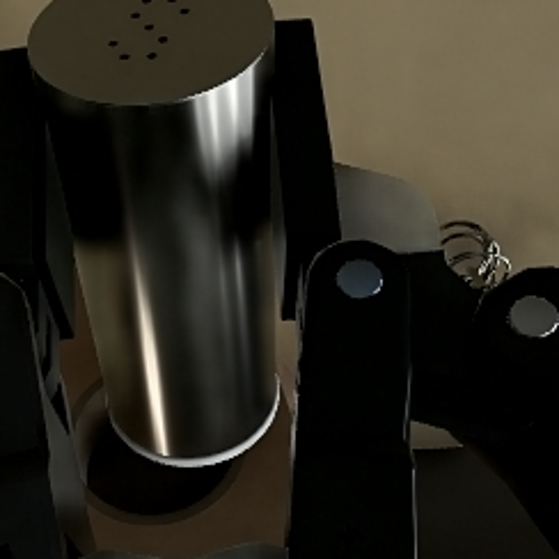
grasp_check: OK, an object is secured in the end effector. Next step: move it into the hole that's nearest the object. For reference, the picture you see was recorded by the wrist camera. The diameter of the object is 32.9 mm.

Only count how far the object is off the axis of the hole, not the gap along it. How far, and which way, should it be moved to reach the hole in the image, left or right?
9.2 mm left
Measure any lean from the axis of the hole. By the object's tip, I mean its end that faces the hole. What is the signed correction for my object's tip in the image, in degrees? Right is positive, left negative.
2°
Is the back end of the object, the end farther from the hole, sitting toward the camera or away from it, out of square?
Away from it
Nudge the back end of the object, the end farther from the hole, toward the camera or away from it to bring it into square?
Toward the camera
